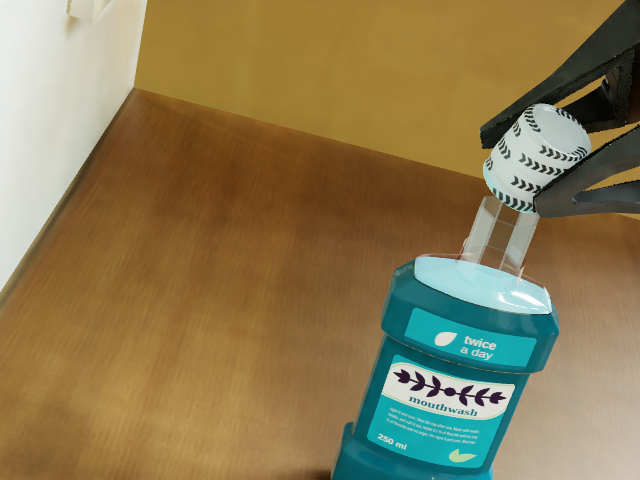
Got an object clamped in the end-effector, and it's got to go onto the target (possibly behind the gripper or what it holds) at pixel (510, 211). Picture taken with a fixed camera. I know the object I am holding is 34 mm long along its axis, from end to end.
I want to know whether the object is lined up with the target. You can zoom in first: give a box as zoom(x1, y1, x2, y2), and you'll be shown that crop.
zoom(410, 50, 640, 280)
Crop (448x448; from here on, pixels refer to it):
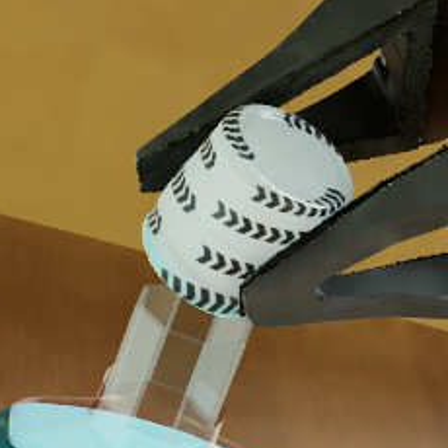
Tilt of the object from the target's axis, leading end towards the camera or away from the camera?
away
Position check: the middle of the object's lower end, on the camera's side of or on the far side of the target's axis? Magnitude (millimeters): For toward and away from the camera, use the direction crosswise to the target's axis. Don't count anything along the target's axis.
3 mm to the far side
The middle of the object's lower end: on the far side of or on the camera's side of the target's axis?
far side
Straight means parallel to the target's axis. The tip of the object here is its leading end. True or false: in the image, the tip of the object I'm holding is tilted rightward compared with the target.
False
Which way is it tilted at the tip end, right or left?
left
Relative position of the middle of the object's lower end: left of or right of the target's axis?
left
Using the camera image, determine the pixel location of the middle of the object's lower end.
(205, 263)
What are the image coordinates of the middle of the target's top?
(195, 314)
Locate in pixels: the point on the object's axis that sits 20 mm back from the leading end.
(255, 201)
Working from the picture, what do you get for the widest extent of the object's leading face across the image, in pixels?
152
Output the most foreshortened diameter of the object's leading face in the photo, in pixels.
87
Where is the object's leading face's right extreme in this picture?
(269, 303)
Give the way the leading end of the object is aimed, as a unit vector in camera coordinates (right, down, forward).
[-0.40, 0.61, 0.68]
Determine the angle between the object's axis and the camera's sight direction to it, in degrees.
55
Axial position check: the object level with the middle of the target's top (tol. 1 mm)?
no
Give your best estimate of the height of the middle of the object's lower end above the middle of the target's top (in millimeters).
11
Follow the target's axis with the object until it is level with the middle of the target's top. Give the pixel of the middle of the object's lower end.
(190, 304)
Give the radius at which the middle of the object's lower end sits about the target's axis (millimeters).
4
